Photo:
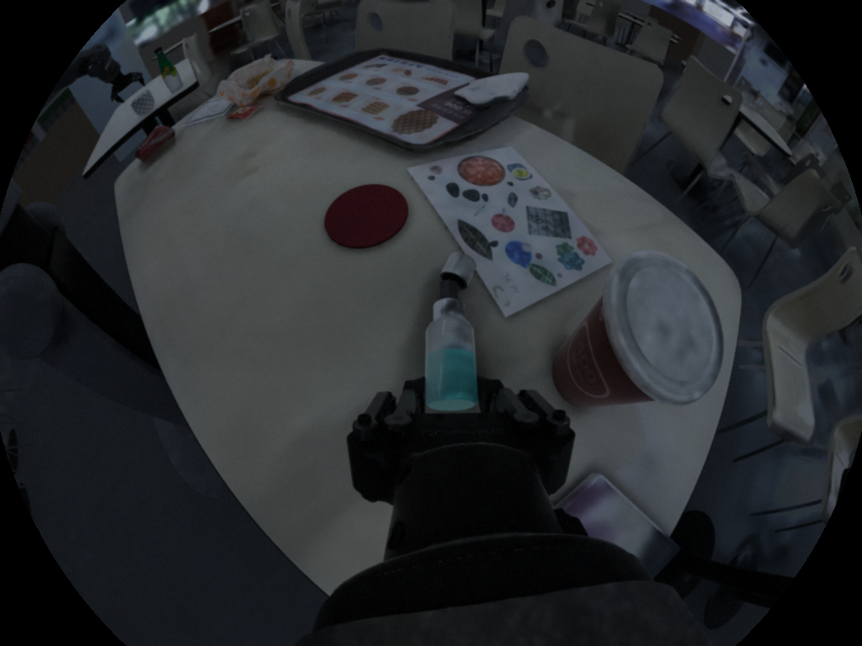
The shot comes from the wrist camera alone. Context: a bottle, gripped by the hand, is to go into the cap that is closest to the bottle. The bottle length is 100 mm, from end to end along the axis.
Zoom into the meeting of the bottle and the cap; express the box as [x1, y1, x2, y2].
[380, 240, 510, 370]
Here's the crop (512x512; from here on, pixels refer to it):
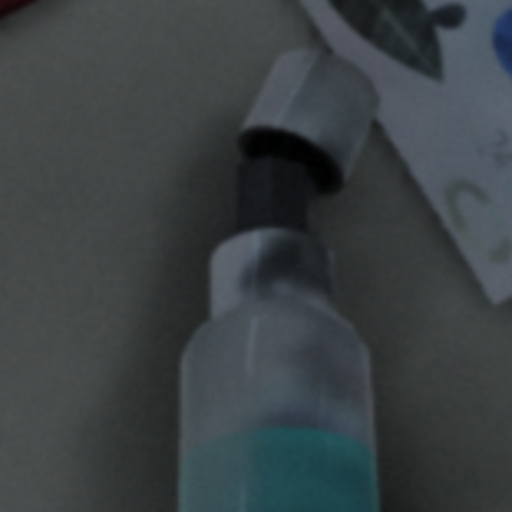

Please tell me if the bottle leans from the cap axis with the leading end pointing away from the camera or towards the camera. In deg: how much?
away, 13°

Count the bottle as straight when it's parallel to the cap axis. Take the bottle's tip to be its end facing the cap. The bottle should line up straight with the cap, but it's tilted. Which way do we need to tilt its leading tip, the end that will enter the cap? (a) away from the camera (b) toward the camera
b

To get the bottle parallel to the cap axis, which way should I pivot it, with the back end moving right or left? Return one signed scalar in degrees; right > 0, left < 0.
-22

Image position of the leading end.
(269, 184)

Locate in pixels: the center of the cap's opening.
(290, 162)

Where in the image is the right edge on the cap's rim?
(335, 184)

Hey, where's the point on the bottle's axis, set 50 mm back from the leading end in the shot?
(276, 396)

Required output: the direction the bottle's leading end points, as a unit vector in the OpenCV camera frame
[0.00, -0.87, 0.49]

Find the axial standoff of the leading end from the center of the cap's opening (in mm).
6.9 mm

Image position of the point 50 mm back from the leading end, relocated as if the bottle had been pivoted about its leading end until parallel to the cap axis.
(169, 388)

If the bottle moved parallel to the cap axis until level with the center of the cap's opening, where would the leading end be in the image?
(281, 158)
